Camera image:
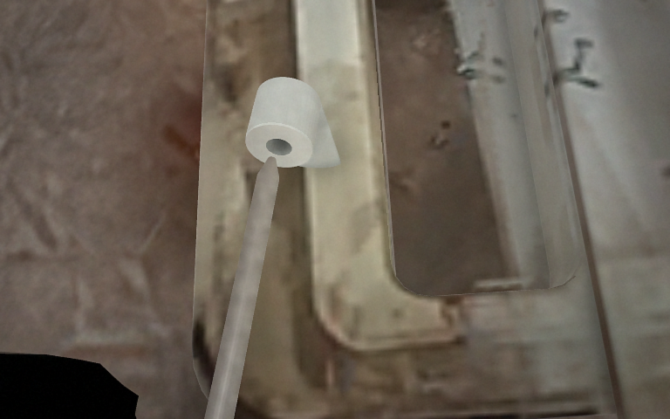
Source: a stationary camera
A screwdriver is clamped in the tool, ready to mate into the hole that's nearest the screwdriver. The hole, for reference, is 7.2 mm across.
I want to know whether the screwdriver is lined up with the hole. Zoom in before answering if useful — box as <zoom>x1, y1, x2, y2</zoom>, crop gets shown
<zoom>190, 30, 410, 250</zoom>
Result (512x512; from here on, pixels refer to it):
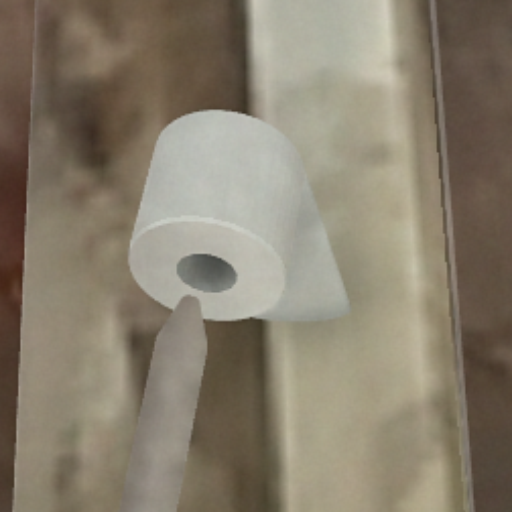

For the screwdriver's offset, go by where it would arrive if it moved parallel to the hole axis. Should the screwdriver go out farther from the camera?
Yes

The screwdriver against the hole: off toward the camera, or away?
toward the camera

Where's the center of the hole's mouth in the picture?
(206, 273)

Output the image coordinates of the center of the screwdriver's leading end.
(191, 297)

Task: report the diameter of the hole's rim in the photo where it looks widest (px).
61 px

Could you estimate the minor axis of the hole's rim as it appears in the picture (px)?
37 px

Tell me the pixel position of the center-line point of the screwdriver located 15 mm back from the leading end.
(166, 416)

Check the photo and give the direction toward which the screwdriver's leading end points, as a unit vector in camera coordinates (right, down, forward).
[0.10, -0.85, 0.52]

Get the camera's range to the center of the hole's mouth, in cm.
14.8 cm

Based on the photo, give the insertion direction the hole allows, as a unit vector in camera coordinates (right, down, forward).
[0.11, -0.84, 0.52]

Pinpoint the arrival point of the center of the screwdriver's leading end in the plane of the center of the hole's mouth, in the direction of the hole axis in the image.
(207, 224)

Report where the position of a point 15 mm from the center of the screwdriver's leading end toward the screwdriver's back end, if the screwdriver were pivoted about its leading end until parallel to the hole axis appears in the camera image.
(165, 416)

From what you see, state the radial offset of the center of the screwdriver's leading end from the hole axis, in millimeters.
9 mm
